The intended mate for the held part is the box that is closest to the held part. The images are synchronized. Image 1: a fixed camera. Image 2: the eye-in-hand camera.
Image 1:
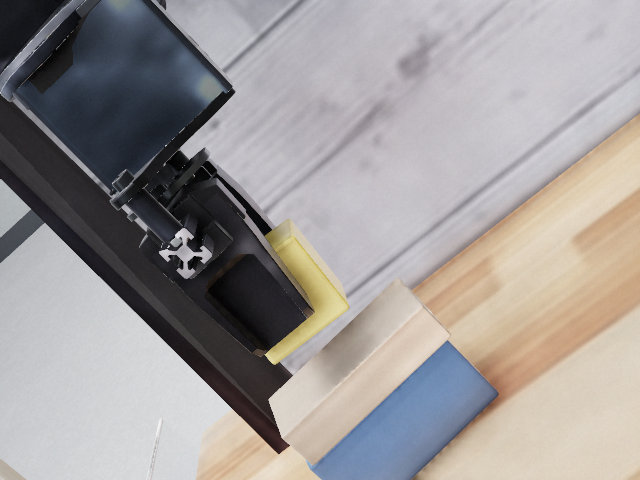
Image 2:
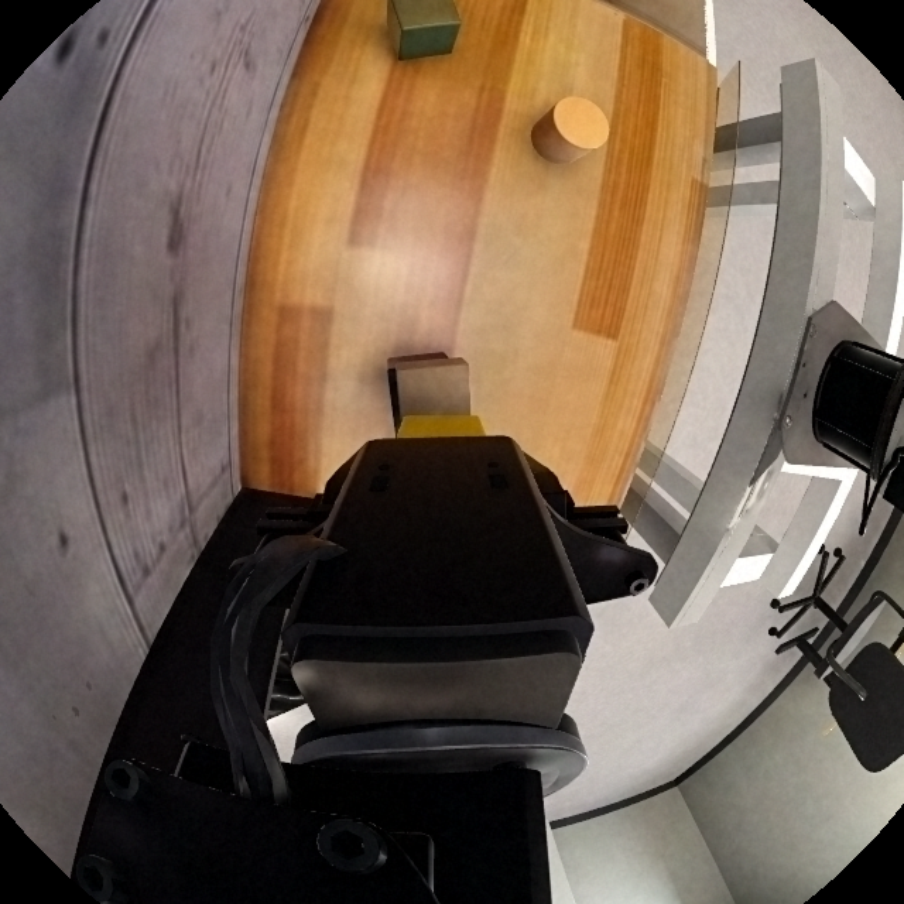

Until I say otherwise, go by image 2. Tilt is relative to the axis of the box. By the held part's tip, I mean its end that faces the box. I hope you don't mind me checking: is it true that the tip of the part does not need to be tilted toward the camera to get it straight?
No

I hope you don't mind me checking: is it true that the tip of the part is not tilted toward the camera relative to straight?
Yes

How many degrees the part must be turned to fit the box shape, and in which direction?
3° counterclockwise

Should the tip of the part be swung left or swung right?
It should be swung left.
